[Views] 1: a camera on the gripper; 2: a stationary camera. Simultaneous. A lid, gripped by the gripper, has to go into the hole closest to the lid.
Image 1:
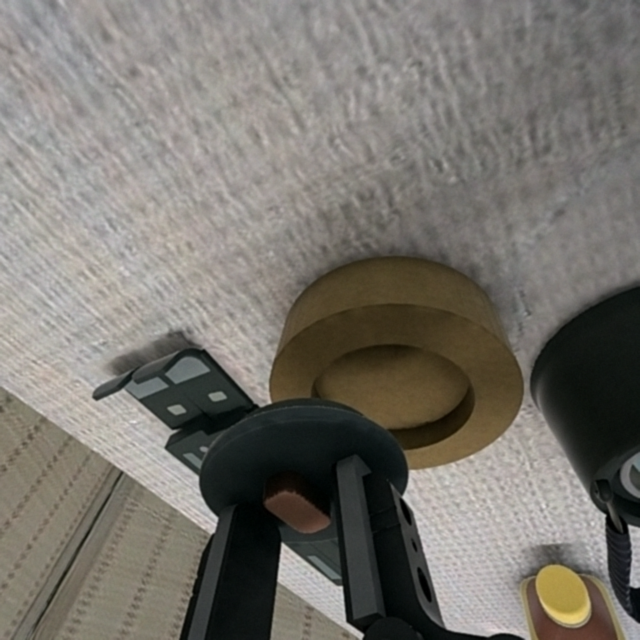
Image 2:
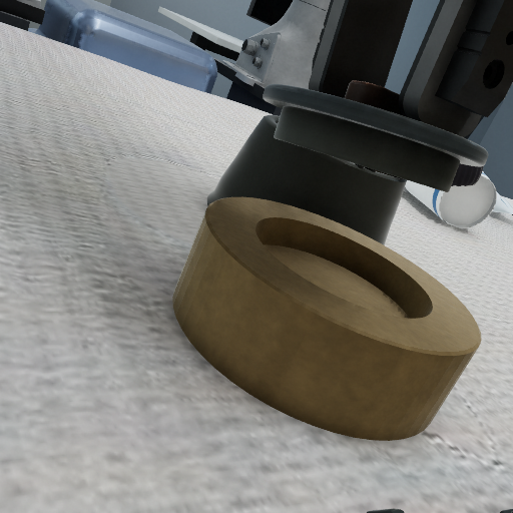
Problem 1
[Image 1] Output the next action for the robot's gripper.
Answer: Tilt the lid's rear end 9 degrees left and 5 degrees away from the camera, pivoting on its leading end. Shift the lid 29.5 mm right and 17.4 mm away from the camera. Then slide it straight in.
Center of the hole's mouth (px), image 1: (390, 404)
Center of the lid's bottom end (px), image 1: (304, 453)
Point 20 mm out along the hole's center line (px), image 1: (391, 446)
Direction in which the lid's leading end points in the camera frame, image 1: [-0.05, -0.55, 0.83]
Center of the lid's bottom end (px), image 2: (359, 165)
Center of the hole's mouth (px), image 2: (344, 263)
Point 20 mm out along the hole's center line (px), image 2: (370, 211)
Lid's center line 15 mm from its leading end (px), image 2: (377, 110)
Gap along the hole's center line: 36.9 mm
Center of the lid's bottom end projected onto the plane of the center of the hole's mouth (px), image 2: (303, 279)
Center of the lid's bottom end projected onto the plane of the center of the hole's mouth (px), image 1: (317, 369)
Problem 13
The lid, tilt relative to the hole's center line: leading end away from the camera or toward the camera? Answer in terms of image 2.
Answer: Toward
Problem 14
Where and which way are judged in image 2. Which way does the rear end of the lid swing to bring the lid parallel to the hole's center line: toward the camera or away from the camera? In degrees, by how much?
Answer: Toward, 8 degrees
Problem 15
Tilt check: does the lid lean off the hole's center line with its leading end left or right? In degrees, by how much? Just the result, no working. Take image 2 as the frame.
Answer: Right, 7 degrees
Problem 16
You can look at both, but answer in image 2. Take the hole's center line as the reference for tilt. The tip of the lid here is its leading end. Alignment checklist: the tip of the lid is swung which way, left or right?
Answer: right
